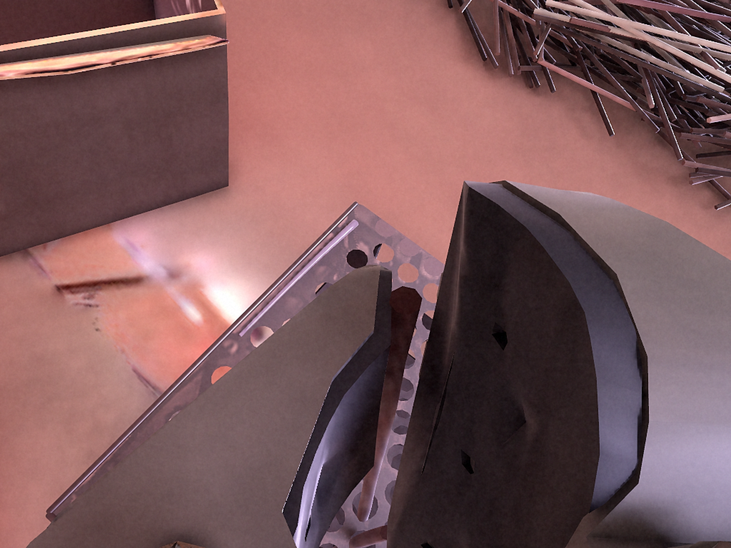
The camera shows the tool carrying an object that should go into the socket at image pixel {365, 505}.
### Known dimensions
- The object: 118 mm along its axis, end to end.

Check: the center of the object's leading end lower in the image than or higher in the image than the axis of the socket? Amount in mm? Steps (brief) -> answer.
Leading end at x=362, y=516, socket at x=365, y=505
Gap along the axis ≈ 11.4 mm
Pushed straight in, it lands at x=356, y=518
Its miss has a component of 13.2 px toward the bottom of the picture
Scale that way ≈ 3.59 px/mm
Offset = 13.2 / 3.59 = 3.7 mm
So: Lower, 3.7 mm
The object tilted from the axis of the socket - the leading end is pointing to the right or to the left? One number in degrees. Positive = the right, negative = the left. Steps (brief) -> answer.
Leading end at x=362, y=516
50 mm back along its center line: x=372, y=468
If it were straight, that would be at x=402, y=500
The difference has a component of 29.1 px to the left
At about 4.76 px/mm, that's 29.1 / 4.76 = 6.1 mm
Its tail end leans asin(6.1 / 50) = 7° that way, so its leading end points to the right
So: 7
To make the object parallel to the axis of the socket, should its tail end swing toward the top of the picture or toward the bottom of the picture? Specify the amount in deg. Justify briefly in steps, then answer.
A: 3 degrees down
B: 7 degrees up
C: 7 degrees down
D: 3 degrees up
Leading end at x=362, y=516
50 mm back along its center line: x=372, y=468
If it were straight, that would be at x=402, y=500
The difference has a component of 31.7 px toward the top of the picture
At about 5.14 px/mm, that's 31.7 / 5.14 = 6.2 mm
Its tail end leans asin(6.2 / 50) = 7° that way, so its leading end points toward the bottom of the picture
So: C
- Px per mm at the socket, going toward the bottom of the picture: 3.6
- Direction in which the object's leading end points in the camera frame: [-0.04, 0.55, 0.83]
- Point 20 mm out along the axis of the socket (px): x=377, y=499
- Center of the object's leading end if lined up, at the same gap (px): x=371, y=502
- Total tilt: 10 degrees
